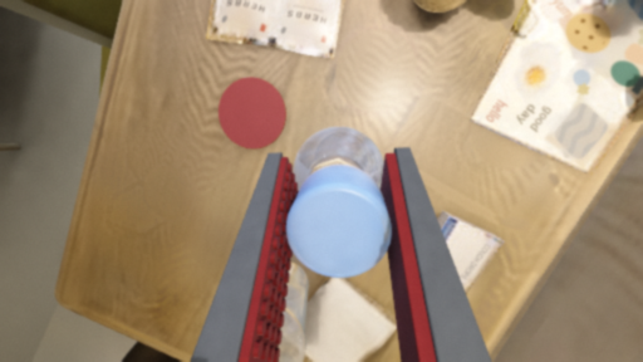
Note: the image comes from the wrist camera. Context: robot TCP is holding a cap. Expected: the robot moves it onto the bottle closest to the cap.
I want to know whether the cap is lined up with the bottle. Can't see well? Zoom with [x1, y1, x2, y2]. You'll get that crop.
[270, 130, 410, 270]
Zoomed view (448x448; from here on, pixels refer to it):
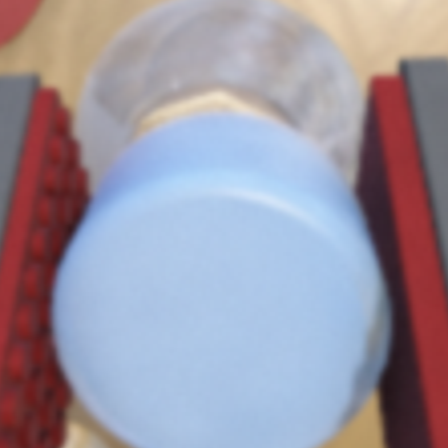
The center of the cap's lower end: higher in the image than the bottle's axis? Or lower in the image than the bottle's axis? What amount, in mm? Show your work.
Leading end at (223, 241), bottle at (207, 199)
Gap along the axis ≈ 13.3 mm
Pushed straight on, it lands at (225, 215)
Its miss has a component of 15.6 px down in the image
Scale that way ≈ 7.3 px/mm
Offset = 15.6 / 7.3 = 2.1 mm
=> lower, 2.1 mm
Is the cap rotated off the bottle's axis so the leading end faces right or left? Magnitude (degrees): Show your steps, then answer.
Leading end at (223, 241)
20 mm back along its center line: (217, 324)
If it were straight, that would be at (219, 298)
The difference has a component of 1.7 px left
At about 10.92 px/mm, that's 1.7 / 10.92 = 0.2 mm
Its tail end leans asin(0.2 / 20) = 1° that way, so its leading end points right
=> right, 1 degree
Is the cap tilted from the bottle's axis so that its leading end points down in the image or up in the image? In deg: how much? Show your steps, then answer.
Leading end at (223, 241)
20 mm back along its center line: (217, 324)
If it were straight, that would be at (219, 298)
The difference has a component of 27.3 px down in the image
At about 10.32 px/mm, that's 27.3 / 10.32 = 2.6 mm
Its tail end leans asin(2.6 / 20) = 7° that way, so its leading end points up in the image
=> up, 7 degrees
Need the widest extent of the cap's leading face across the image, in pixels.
275 px
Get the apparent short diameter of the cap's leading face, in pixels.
251 px
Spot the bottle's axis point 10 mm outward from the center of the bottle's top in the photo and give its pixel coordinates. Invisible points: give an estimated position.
(203, 216)
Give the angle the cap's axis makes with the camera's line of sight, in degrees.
23 degrees
